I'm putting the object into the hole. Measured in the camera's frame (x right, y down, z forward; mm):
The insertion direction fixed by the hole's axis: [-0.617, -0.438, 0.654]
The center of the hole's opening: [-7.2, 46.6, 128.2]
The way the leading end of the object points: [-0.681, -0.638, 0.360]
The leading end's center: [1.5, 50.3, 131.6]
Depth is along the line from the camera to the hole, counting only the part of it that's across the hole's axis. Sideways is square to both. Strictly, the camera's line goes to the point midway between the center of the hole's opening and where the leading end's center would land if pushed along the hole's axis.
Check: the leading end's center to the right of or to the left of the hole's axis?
Right
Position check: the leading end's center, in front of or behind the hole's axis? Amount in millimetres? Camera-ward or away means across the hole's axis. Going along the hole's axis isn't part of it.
7.4 mm behind
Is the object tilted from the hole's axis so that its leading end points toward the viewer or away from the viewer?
Toward
